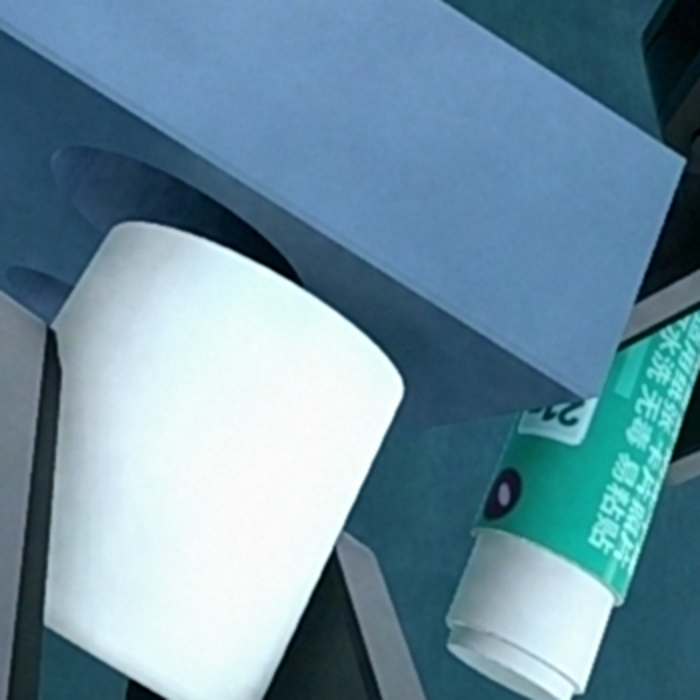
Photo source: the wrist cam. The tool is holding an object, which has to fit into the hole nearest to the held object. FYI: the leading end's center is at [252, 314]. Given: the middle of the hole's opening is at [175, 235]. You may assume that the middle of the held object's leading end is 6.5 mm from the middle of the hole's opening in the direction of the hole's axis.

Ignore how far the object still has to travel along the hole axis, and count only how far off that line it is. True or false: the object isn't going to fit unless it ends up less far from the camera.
False
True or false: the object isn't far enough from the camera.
True
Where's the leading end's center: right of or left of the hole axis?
Right
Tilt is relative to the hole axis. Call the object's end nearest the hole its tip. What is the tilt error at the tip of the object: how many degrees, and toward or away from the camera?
2° toward the camera
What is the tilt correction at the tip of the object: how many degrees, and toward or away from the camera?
2° away from the camera
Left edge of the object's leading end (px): [110, 232]
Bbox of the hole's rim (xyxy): [51, 145, 306, 315]
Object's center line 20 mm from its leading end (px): [116, 566]
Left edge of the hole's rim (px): [50, 162]
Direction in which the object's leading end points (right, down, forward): [0.47, -0.78, 0.41]
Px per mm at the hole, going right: 11.2
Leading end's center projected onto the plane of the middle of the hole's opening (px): [290, 243]
